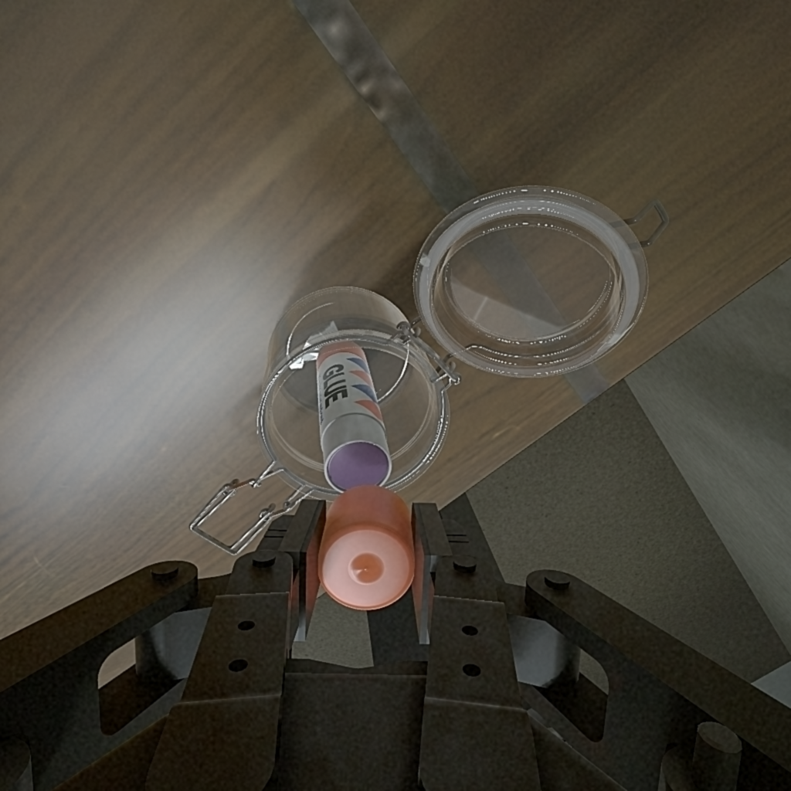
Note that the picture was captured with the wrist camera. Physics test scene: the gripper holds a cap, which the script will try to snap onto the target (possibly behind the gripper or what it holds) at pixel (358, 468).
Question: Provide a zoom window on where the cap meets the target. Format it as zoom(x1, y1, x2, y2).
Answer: zoom(220, 370, 480, 630)
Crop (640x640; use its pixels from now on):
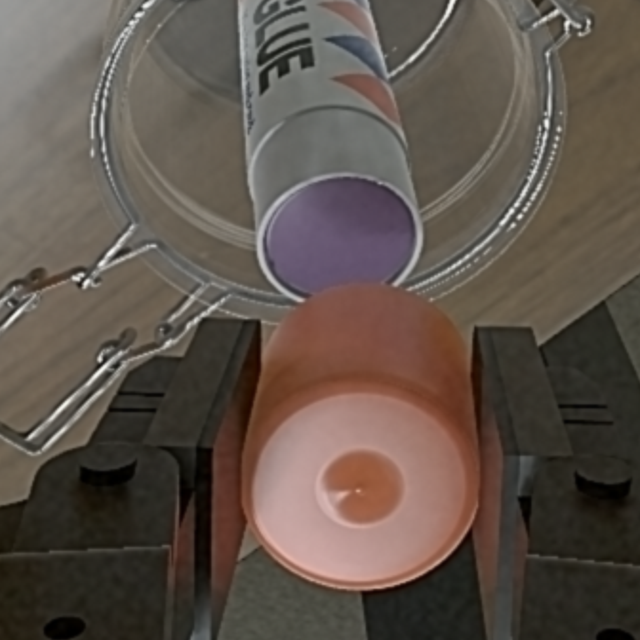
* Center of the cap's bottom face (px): x=366, y=380
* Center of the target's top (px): x=340, y=242
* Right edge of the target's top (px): x=423, y=227
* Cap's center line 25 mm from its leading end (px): x=360, y=489
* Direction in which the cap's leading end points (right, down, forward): [-0.02, -0.23, 0.97]
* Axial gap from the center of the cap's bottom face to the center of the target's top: 30 mm
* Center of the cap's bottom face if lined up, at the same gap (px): x=363, y=381
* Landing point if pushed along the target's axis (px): x=343, y=241
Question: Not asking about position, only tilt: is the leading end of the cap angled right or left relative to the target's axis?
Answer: Right
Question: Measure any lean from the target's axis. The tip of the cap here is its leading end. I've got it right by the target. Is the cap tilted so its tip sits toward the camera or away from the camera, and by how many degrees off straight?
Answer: Tip away from the camera, 15°
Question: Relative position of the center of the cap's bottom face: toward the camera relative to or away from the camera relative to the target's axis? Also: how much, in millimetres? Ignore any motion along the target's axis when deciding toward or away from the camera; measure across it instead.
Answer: 0 mm
